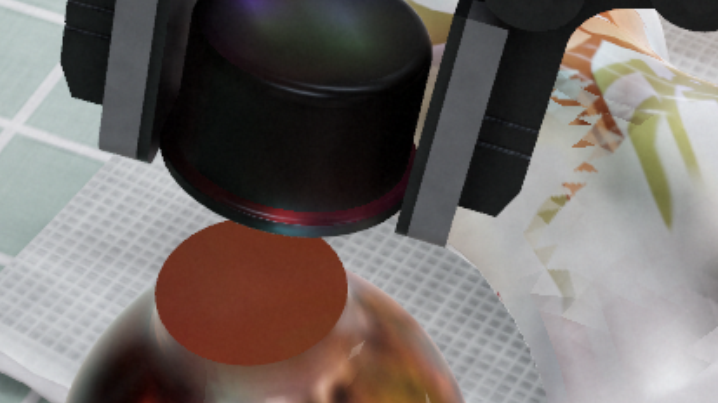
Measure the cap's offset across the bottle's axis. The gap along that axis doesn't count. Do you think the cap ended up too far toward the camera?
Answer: No
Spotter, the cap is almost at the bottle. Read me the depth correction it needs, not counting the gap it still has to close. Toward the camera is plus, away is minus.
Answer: +1.3 mm
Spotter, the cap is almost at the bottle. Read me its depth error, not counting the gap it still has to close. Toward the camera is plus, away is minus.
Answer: -1.3 mm
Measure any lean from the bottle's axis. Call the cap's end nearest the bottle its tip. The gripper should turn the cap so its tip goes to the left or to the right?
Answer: So the tip goes to the right.
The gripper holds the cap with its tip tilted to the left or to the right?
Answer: The tip is tilted to the left.
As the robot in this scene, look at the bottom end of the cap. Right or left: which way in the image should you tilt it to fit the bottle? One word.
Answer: right
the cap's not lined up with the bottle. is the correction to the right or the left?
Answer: to the left
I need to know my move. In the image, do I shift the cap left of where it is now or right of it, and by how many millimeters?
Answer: Left of it, 6.1 mm
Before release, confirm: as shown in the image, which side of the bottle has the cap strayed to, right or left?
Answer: Right
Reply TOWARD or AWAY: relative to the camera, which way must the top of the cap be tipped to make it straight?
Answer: TOWARD
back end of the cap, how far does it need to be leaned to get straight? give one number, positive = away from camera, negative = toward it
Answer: -10°
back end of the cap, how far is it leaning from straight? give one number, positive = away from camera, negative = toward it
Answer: +10°
